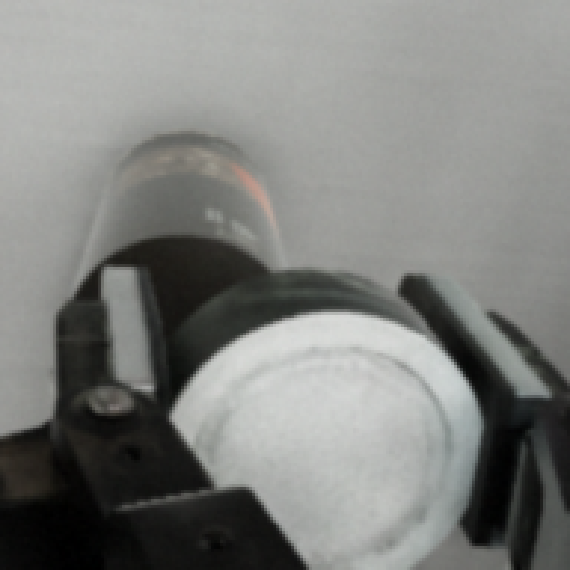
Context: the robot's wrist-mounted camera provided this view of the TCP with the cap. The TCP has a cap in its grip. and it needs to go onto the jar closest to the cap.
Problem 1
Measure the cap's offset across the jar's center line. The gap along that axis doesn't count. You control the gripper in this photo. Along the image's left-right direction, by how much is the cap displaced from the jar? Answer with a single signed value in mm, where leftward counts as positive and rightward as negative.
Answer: -16 mm

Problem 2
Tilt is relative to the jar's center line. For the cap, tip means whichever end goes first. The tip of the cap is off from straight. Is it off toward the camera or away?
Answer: toward

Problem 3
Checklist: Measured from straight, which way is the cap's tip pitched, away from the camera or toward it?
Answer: The tip is pitched 8° toward the camera.

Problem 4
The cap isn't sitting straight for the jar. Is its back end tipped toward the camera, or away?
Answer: Away

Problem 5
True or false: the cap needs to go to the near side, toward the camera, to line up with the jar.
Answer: False

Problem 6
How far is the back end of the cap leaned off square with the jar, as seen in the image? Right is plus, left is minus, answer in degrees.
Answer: 8°

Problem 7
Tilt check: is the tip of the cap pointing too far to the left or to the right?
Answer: left

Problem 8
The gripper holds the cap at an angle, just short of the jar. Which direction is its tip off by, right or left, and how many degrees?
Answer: Left, 8 degrees
